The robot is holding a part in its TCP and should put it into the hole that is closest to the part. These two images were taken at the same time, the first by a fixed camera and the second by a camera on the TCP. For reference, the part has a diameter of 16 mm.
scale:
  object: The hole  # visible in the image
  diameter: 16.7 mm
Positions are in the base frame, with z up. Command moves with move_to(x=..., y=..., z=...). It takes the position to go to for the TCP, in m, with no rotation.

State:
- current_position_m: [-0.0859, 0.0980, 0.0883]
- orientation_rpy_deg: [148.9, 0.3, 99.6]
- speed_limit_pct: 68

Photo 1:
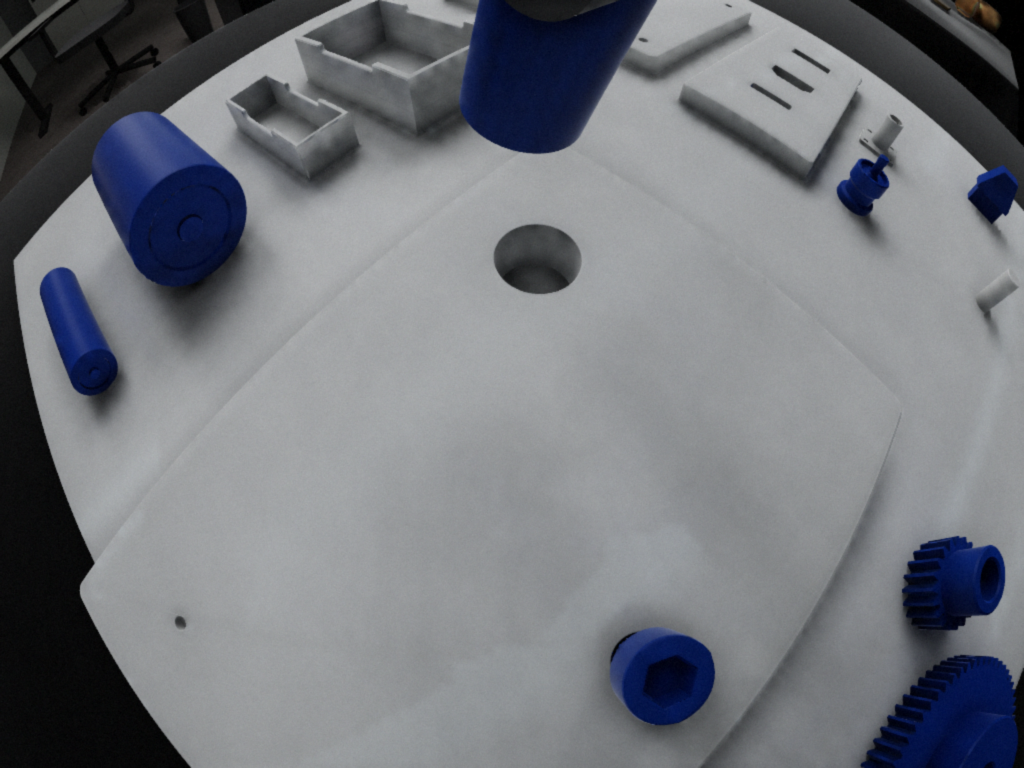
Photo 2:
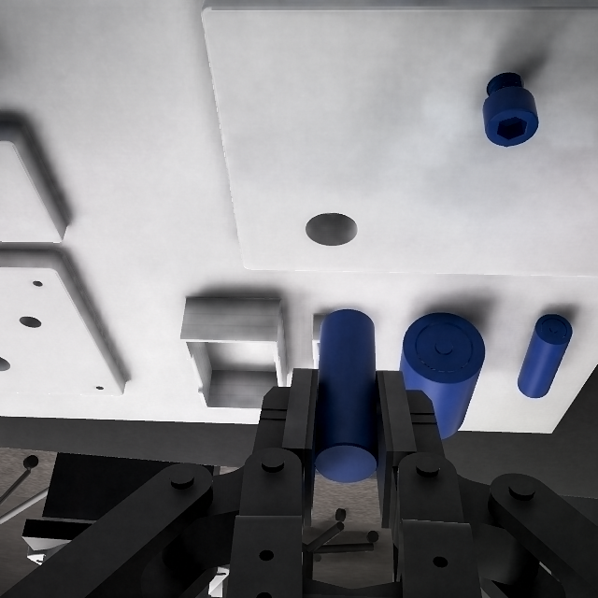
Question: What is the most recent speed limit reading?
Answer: 68%
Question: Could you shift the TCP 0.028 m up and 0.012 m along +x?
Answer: move_to(x=-0.0739, y=0.0980, z=0.1163)
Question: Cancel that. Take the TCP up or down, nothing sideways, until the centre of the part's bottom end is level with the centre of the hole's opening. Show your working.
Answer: Now at [-0.0859, 0.0980, 0.0883]
Move by [0.0000, 0.0000, -0.0369]
x: -0.0859 + 0.0000 = -0.0859
y: 0.0980 + 0.0000 = 0.0980
z: 0.0883 - 0.0369 = 0.0514
Final answer: move_to(x=-0.0859, y=0.0980, z=0.0514)
